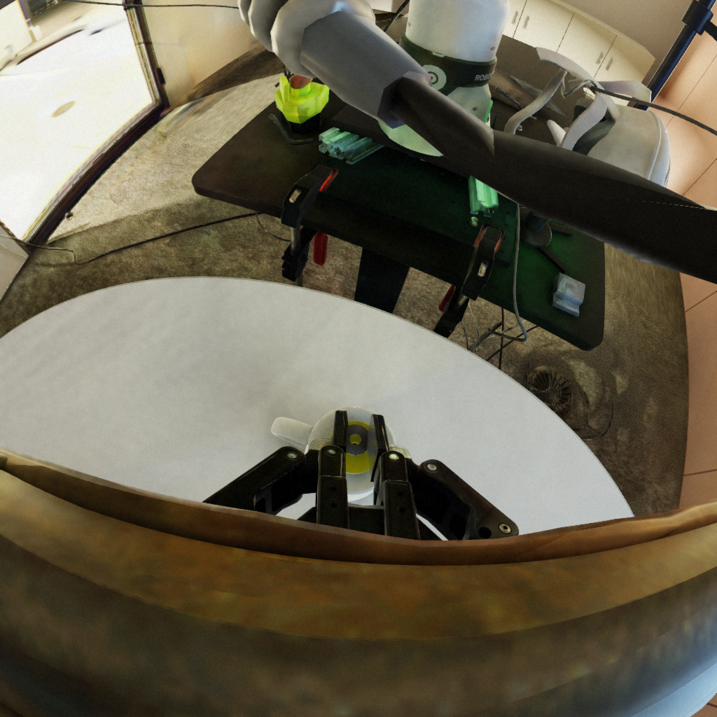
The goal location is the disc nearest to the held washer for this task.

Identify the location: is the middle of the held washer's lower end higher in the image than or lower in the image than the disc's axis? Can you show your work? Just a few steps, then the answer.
Bottom at (355, 440), disc at (355, 447)
Gap along the axis ≈ 24.1 mm
Pushed straight on, it lands at (352, 444)
Its miss has a component of 2.5 px up in the image
Scale that way ≈ 1.46 px/mm
Offset = 2.5 / 1.46 = 1.7 mm
=> higher
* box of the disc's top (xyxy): [328, 420, 382, 473]
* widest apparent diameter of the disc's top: 54 px
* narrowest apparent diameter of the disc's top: 52 px
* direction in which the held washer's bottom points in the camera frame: [-0.12, 0.40, 0.91]
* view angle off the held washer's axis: 13°
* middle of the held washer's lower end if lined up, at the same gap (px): (358, 442)
